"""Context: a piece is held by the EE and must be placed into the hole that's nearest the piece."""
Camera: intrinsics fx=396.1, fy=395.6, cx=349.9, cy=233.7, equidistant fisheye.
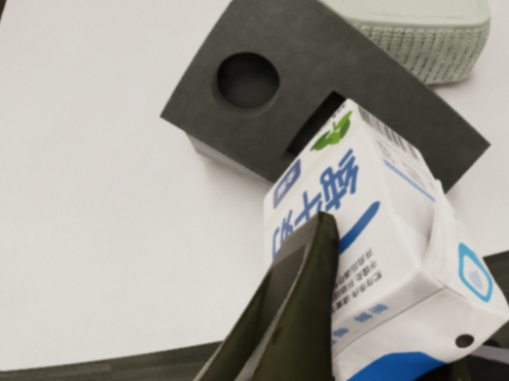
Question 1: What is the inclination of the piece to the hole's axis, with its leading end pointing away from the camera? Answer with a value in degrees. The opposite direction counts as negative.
-2.6
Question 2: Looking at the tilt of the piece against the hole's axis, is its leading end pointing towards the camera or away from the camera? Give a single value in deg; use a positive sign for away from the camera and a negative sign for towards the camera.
-2.6
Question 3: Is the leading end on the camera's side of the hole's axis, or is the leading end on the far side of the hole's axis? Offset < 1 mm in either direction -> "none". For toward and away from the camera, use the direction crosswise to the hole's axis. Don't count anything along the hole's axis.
camera's side
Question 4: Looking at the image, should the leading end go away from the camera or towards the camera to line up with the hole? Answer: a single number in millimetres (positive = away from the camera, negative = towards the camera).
+26
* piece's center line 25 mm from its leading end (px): (344, 198)
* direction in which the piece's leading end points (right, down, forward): [-0.12, -0.61, 0.78]
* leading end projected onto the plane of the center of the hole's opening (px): (320, 109)
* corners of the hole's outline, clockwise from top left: (332, 87), (382, 125), (328, 189), (278, 158)
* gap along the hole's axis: 104 mm
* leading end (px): (339, 170)
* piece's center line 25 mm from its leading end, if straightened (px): (347, 195)
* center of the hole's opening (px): (330, 141)
